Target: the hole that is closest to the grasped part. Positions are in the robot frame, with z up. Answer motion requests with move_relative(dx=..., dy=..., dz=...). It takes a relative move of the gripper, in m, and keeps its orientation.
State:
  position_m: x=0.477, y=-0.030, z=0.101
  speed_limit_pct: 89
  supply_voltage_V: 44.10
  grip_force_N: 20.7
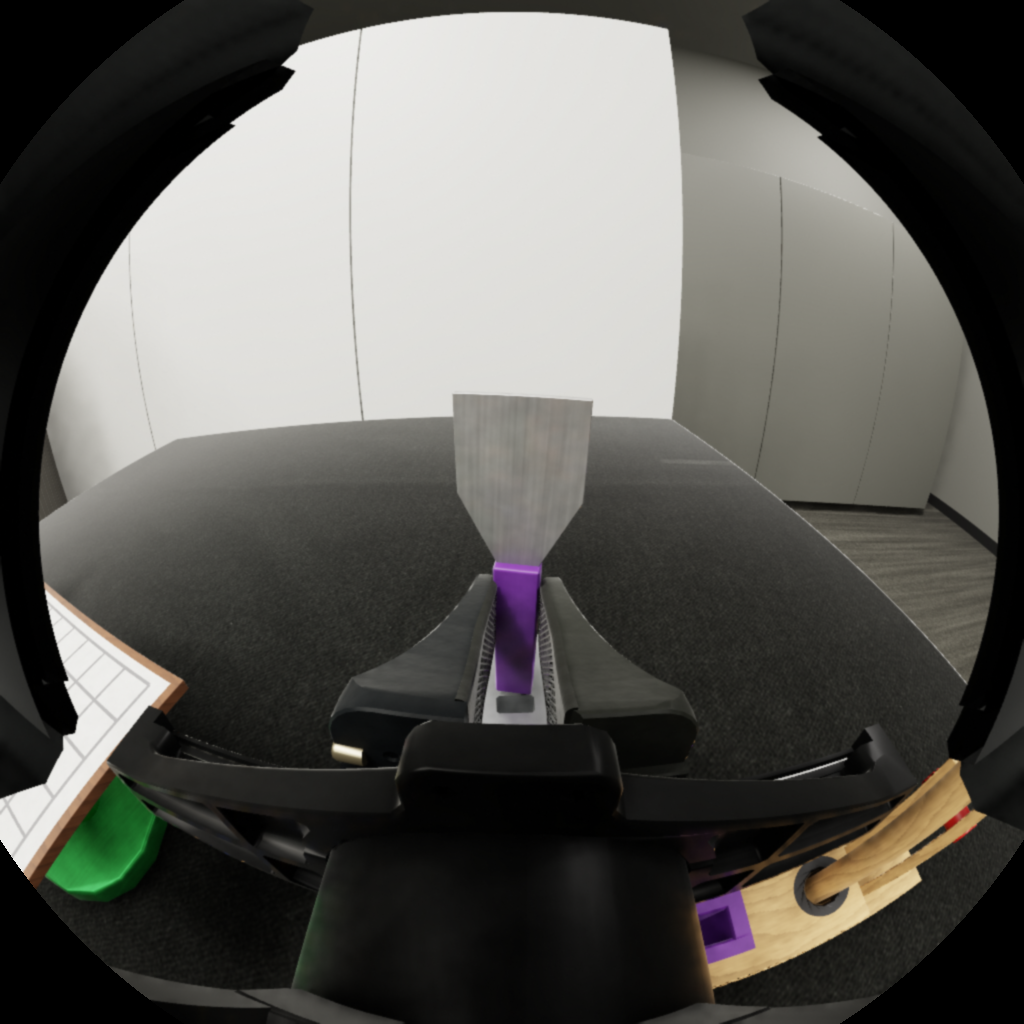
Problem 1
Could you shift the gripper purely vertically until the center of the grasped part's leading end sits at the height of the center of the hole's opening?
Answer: move_relative(dx=0.000, dy=0.000, dz=-0.002)
